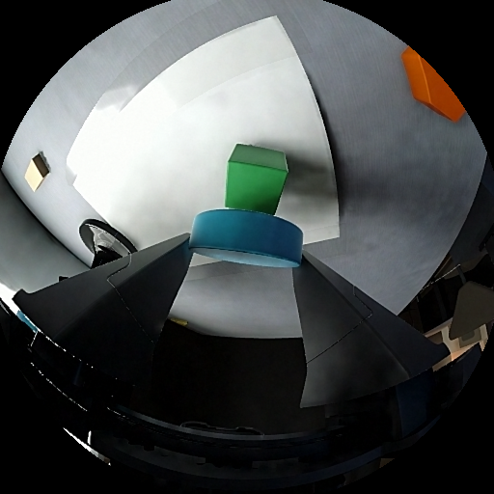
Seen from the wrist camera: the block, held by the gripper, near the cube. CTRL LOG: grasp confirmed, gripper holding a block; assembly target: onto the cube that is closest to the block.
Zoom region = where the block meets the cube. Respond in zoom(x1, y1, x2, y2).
zoom(170, 130, 340, 300)
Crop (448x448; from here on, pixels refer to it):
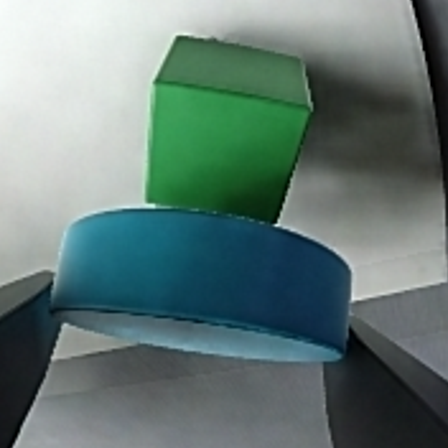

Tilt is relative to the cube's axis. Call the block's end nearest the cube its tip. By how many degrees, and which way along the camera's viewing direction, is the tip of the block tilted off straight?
29° toward the camera

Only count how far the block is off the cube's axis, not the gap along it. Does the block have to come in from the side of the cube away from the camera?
Yes
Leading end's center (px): (207,262)
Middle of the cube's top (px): (220,160)
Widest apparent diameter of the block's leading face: 290 px
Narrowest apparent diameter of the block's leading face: 81 px
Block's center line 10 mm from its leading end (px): (199,316)
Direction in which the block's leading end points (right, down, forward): [0.14, -0.98, 0.16]
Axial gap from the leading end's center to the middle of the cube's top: 12.1 mm
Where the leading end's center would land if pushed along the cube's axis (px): (213,218)
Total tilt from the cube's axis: 29°
